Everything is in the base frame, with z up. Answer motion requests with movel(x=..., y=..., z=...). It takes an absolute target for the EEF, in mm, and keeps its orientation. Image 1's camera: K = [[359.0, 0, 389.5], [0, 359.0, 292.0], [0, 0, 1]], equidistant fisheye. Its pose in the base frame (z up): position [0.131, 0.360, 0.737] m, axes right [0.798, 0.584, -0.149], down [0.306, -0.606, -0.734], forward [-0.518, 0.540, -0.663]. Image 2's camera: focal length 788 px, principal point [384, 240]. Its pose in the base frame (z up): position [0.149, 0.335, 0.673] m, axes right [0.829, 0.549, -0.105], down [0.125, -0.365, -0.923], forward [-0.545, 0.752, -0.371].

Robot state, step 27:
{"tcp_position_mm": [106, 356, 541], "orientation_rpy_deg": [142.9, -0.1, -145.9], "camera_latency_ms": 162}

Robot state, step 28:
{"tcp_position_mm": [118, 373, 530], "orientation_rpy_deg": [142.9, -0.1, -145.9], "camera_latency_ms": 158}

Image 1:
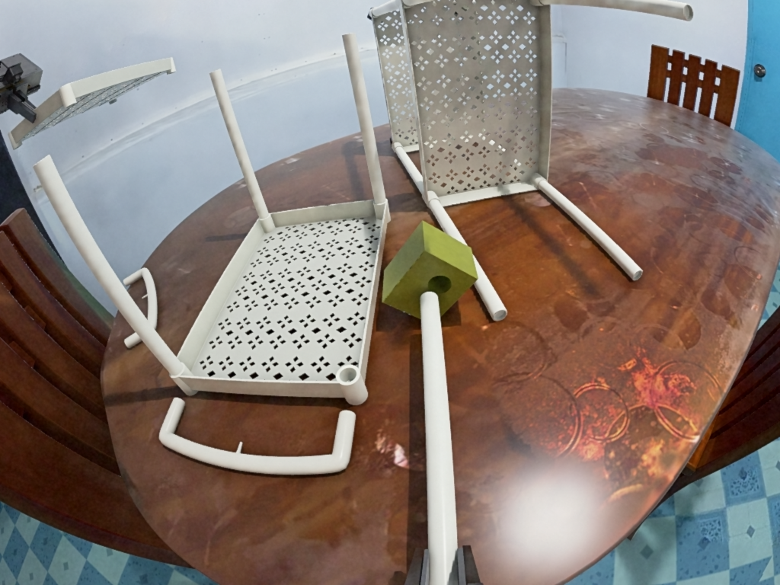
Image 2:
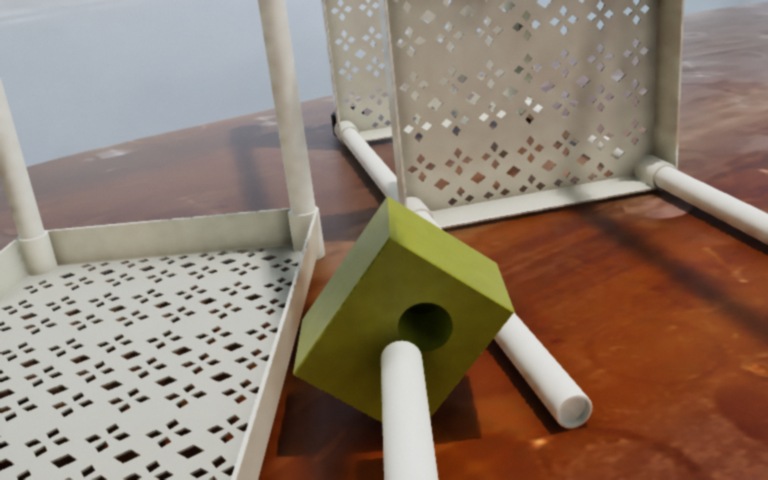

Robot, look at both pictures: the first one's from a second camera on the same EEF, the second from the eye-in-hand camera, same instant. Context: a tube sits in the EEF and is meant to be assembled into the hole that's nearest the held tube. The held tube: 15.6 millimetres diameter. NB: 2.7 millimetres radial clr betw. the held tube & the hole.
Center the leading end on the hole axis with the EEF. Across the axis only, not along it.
movel(x=127, y=379, z=539)
